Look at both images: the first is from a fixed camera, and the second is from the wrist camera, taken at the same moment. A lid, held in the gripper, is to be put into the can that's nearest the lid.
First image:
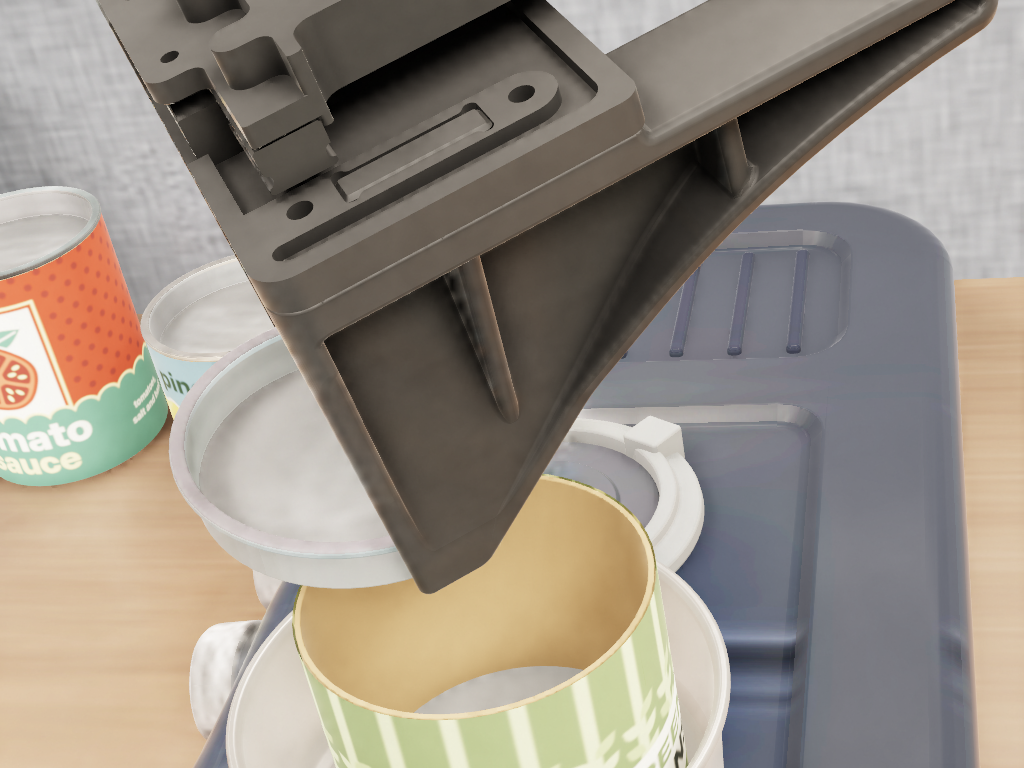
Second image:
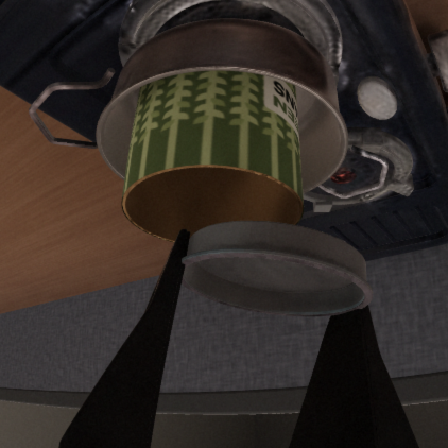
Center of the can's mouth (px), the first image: [472, 584]
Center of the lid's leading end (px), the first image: [365, 465]
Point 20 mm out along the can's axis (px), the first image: [450, 492]
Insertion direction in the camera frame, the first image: [0.17, 0.82, 0.54]
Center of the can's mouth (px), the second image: [212, 213]
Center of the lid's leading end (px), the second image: [276, 259]
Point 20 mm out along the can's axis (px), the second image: [210, 268]
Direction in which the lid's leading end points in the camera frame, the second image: [0.11, -0.92, 0.38]
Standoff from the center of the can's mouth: 17 mm
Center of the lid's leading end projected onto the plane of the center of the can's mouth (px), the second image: [275, 211]
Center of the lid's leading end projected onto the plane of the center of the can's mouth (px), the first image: [386, 543]

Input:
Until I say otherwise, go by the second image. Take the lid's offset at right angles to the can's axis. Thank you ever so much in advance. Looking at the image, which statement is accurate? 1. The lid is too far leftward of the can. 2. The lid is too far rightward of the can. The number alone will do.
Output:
2

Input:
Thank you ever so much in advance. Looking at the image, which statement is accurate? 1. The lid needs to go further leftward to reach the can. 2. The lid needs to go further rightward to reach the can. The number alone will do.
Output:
1

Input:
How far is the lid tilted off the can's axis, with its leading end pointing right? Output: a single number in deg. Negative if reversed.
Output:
9

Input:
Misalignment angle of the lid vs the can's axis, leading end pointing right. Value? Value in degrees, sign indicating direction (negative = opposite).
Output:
9

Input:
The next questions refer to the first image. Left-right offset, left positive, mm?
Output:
13 mm
